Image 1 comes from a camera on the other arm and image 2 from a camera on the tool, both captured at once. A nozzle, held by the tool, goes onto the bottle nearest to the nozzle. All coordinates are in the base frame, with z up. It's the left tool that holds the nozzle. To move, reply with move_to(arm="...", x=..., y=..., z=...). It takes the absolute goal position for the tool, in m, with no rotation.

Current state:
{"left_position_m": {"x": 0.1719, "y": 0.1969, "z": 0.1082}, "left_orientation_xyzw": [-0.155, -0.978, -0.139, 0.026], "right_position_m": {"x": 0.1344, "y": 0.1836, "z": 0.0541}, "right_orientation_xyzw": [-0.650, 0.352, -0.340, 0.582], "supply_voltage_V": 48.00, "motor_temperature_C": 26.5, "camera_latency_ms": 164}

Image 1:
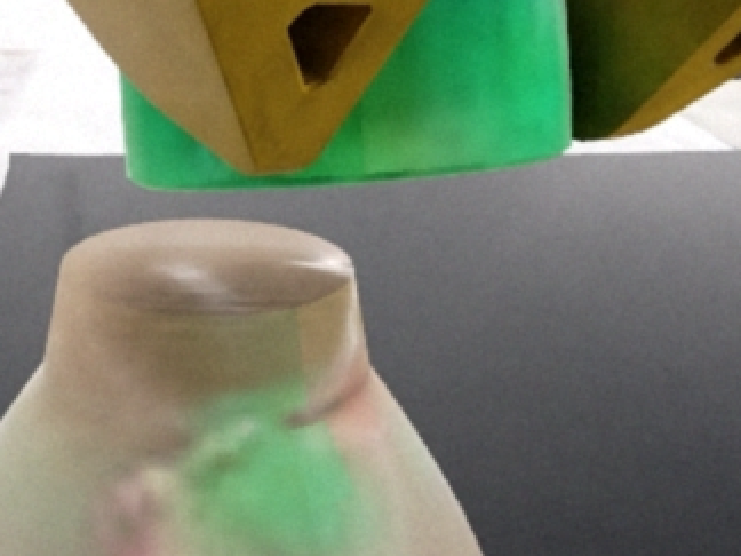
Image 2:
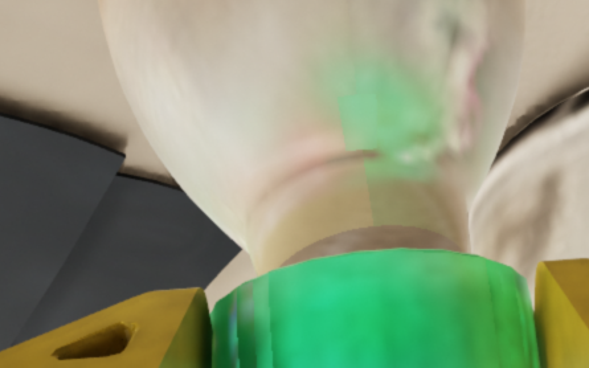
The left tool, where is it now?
{"x": 0.1719, "y": 0.1969, "z": 0.1082}
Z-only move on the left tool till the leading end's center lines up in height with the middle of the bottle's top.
move_to(arm="left", x=0.1719, y=0.1969, z=0.0973)
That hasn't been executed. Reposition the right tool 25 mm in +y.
move_to(arm="right", x=0.1344, y=0.2086, z=0.0541)
